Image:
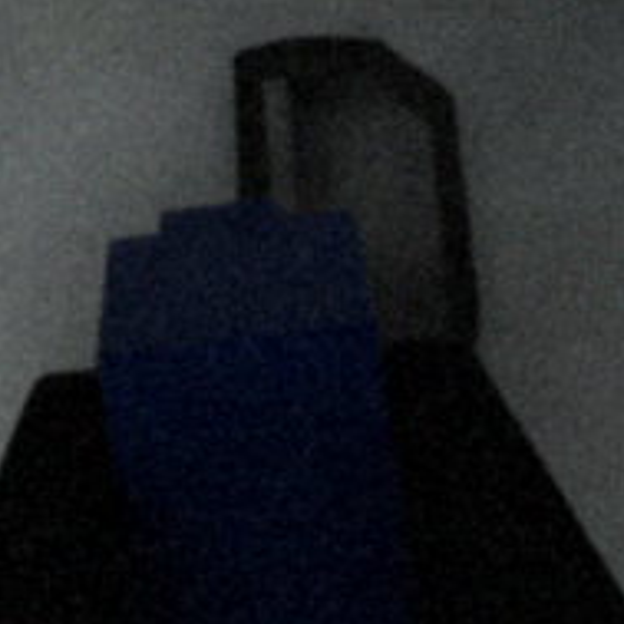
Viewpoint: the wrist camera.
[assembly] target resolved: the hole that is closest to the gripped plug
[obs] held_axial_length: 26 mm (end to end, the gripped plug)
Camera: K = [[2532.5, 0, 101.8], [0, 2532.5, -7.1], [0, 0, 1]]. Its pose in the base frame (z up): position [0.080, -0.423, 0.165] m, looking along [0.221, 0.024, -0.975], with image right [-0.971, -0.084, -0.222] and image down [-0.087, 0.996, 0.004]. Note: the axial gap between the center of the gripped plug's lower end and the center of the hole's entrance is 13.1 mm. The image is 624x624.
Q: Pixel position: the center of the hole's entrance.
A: [351, 226]
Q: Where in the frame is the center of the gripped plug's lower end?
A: [254, 345]
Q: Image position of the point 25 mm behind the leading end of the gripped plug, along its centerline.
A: [266, 547]
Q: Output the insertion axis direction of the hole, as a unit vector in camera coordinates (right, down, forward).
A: [0.22, 0.00, 0.97]
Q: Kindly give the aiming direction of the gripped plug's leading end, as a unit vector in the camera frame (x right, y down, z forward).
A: [0.04, -0.23, 0.97]
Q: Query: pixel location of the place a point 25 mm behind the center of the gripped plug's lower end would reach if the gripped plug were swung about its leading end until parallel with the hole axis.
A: [163, 422]
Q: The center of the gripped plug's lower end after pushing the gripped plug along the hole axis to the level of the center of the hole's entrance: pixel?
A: [290, 314]
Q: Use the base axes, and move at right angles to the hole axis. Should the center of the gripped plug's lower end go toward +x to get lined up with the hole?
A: no
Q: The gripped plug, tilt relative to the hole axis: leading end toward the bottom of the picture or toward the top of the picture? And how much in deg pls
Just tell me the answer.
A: up, 13°
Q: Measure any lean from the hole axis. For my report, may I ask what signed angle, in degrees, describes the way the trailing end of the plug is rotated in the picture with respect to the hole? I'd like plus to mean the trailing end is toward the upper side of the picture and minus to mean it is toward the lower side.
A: -13°
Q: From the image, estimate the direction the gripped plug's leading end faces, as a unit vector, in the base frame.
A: [0.20, -0.21, -0.96]
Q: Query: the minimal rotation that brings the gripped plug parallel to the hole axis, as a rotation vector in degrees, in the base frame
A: [12, 12, 0]
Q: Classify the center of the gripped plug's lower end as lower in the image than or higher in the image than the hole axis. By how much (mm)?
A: lower, 5.4 mm
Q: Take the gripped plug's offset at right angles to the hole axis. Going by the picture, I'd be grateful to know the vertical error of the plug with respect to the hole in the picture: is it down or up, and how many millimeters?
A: Down, 5.4 mm
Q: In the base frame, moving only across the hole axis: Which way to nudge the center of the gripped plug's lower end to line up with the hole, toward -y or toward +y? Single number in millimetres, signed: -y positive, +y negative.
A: 5.7
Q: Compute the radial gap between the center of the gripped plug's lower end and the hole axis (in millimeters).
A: 6.5 mm
